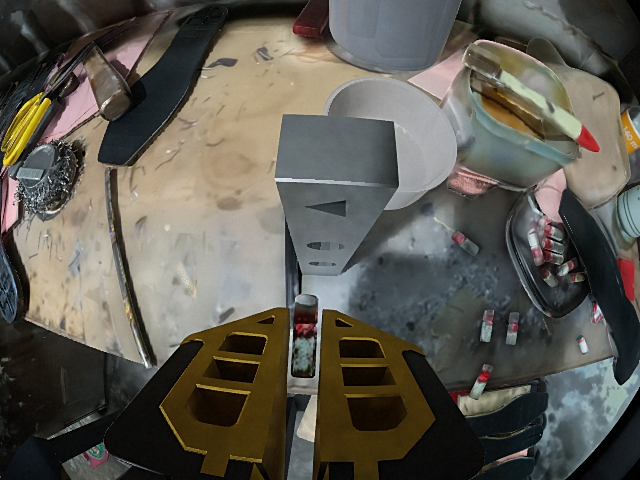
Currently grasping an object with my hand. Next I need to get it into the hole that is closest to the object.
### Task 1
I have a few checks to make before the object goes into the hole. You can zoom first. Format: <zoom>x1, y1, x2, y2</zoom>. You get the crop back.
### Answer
<zoom>220, 220, 400, 400</zoom>
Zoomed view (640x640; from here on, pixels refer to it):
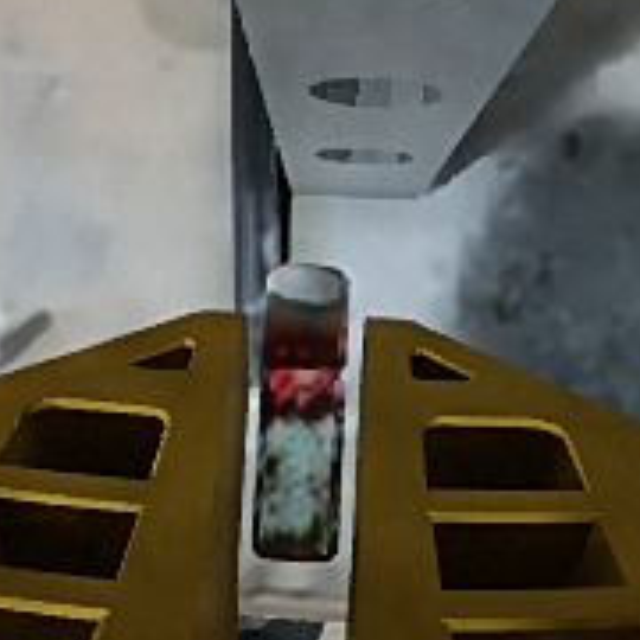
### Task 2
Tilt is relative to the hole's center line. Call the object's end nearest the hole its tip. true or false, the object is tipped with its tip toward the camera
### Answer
false
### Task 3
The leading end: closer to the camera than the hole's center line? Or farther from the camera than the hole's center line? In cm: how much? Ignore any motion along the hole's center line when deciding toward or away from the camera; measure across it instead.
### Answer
0.23 cm closer
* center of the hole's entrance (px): (376, 94)
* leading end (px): (309, 271)
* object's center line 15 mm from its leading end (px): (301, 422)
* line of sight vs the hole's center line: 77 degrees
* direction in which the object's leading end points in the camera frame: [0.04, -0.91, 0.41]
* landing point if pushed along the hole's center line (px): (319, 86)
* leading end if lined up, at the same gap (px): (368, 275)
